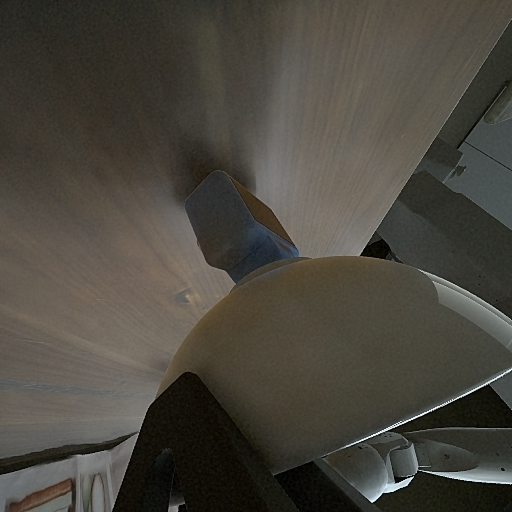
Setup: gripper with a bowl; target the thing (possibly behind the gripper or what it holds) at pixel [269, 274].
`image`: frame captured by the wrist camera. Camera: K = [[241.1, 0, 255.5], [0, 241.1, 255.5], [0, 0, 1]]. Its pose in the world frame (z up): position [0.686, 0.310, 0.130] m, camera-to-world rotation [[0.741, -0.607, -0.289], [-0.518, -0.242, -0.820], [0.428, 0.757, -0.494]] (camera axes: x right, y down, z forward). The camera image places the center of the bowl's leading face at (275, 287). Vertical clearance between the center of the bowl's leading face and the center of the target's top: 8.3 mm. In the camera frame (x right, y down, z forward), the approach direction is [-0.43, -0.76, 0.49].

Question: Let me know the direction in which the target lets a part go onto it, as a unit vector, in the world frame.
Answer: [0.00, 0.00, -1.00]
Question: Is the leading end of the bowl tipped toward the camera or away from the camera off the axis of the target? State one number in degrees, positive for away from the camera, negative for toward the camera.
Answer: 4.3
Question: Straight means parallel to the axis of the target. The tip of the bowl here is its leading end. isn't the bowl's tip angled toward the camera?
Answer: no
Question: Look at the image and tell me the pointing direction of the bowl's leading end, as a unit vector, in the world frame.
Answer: [0.08, -0.11, -0.99]
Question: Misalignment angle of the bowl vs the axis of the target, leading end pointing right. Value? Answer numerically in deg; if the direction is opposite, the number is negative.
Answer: 6.2
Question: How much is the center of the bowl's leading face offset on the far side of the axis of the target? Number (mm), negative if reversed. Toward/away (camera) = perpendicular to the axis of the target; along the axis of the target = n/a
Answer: 2
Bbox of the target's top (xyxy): [239, 253, 297, 291]
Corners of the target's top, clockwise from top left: (239, 287), (280, 253), (297, 262), (259, 291)
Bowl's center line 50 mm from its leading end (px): (315, 383)
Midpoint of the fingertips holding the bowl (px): (191, 388)
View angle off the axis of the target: 65.8 deg
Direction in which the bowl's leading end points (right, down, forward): [-0.31, -0.77, 0.55]
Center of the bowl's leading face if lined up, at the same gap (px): (275, 286)
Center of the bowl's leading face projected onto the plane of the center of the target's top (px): (268, 276)
